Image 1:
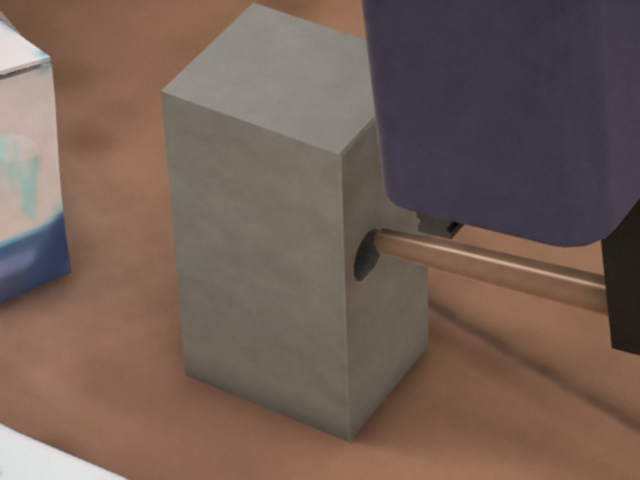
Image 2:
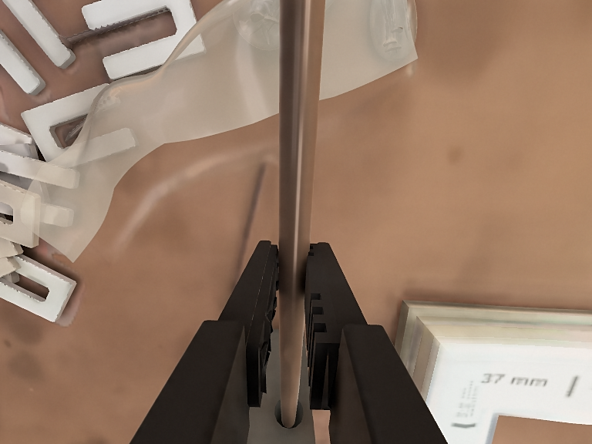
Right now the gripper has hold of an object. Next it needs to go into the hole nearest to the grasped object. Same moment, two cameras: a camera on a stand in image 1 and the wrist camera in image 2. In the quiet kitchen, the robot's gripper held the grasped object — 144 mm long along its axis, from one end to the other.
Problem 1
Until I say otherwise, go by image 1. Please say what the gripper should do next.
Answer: Tilt the object's rear end 6° down in the image and 4° away from the camera, pivoting on its leading end. Shift the object 4 mm down in the image and 4 mm away from the camera. Then slide it straight in.
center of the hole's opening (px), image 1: [368, 254]
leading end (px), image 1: [376, 239]
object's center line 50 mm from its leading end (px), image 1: [572, 287]
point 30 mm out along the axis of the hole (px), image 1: [482, 297]
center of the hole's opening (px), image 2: [288, 411]
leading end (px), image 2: [288, 421]
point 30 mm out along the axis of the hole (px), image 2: [291, 354]
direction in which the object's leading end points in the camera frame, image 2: [-0.03, 0.94, 0.34]
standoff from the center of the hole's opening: 2 mm
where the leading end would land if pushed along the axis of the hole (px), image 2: [288, 425]
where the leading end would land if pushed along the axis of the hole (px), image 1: [368, 236]
